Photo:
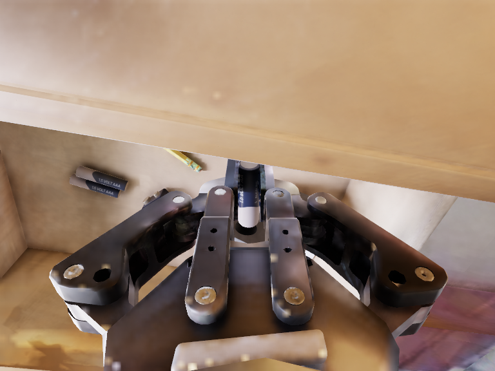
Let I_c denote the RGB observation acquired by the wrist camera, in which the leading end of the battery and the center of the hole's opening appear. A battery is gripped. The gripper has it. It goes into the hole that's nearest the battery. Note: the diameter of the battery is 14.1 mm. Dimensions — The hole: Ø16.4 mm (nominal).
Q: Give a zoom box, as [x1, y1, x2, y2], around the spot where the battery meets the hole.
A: [160, 130, 300, 270]
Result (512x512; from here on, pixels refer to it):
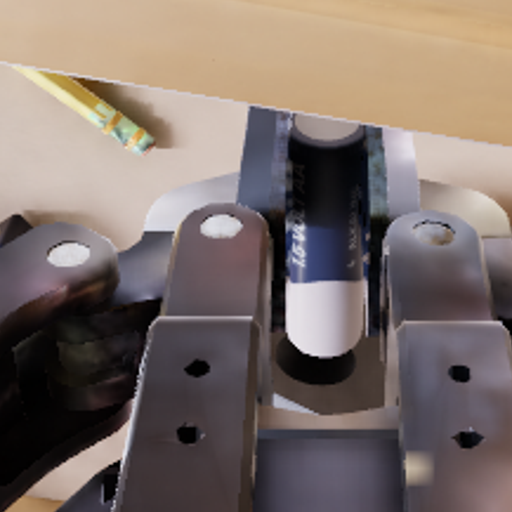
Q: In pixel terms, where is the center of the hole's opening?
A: (315, 357)
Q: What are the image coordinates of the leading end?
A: (324, 333)
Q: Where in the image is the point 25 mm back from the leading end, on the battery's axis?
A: (325, 237)
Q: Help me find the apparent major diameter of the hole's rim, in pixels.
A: 82
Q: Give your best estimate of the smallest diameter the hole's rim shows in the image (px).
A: 53
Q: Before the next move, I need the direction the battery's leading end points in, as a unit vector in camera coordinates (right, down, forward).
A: [-0.01, 0.75, 0.66]
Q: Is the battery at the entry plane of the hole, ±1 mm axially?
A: no
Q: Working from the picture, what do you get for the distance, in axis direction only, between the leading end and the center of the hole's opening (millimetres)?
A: 11.2
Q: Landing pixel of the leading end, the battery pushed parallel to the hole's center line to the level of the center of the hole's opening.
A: (316, 378)
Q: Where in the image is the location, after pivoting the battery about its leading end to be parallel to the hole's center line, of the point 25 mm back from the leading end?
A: (345, 224)
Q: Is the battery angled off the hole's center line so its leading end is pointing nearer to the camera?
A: no
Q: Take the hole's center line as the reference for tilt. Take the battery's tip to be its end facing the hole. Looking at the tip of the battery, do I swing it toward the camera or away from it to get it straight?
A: Toward
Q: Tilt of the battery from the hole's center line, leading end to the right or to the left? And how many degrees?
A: 7 deg right
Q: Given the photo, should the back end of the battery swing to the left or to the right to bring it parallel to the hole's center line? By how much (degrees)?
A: 7 deg right
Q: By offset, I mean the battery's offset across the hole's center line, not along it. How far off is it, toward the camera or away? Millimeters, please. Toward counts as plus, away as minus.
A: +6.1 mm
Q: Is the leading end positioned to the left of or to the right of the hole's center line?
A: right
